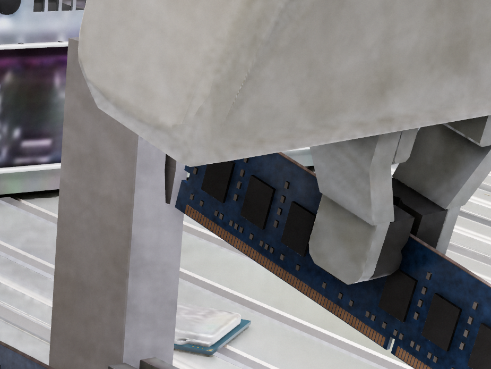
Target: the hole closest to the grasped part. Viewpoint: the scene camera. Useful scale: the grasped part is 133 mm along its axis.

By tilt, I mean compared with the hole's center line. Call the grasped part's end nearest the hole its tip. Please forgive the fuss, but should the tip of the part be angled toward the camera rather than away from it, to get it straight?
No
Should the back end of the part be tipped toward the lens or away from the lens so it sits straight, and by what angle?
Toward the lens, 11°
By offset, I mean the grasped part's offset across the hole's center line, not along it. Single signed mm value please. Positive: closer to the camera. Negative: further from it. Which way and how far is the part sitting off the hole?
3.9
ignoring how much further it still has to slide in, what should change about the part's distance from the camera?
make it farther
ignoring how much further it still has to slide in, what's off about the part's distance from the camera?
it's too close
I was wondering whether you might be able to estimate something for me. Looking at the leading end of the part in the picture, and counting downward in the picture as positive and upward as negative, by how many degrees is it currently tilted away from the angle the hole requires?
-10°
